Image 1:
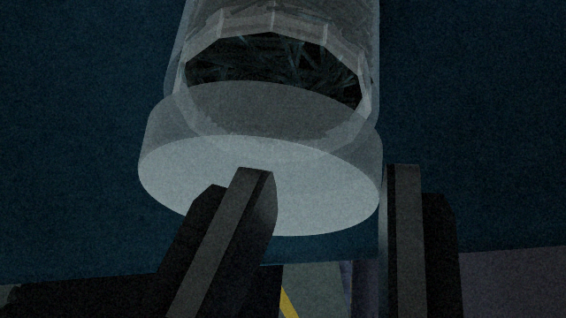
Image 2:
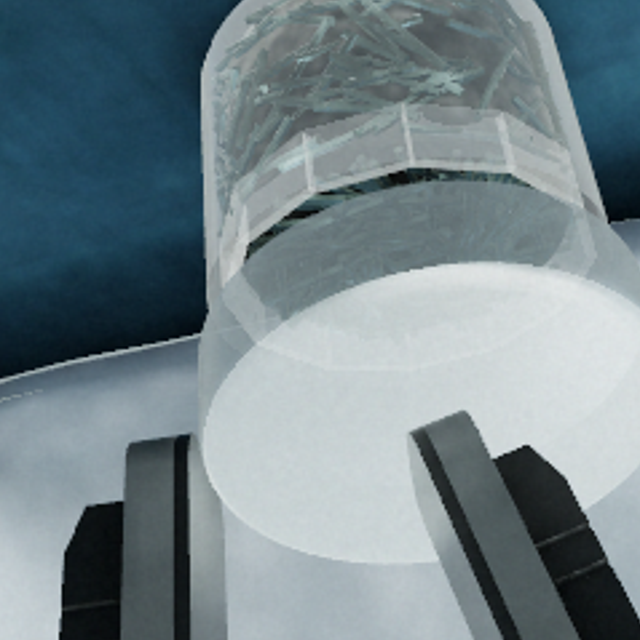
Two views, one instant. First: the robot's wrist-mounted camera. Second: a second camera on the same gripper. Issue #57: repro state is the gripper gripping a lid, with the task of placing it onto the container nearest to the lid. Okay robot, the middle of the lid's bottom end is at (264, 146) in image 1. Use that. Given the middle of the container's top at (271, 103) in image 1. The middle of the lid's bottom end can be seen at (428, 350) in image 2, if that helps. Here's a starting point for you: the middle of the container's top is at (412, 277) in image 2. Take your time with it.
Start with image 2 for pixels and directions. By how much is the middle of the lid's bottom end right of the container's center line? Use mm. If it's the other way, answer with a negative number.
+1
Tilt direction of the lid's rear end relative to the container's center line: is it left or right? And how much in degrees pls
Right, 2 degrees
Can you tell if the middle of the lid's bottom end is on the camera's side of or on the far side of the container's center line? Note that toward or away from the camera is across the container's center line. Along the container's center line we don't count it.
Camera's side
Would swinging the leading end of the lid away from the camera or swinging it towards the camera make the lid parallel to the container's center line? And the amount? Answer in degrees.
Towards, 10 degrees
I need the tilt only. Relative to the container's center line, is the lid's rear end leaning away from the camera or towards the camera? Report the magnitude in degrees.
Towards, 10 degrees
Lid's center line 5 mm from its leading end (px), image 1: (262, 165)
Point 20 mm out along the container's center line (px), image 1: (262, 170)
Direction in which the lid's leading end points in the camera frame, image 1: [0.10, -0.89, 0.45]
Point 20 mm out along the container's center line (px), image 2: (435, 420)
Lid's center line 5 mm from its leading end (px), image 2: (434, 382)
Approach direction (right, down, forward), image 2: [-0.15, -0.77, 0.62]
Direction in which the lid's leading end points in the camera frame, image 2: [-0.16, -0.64, 0.75]
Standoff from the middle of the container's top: 12 mm
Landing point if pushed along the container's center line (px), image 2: (415, 269)
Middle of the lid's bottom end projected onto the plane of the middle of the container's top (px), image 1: (269, 108)
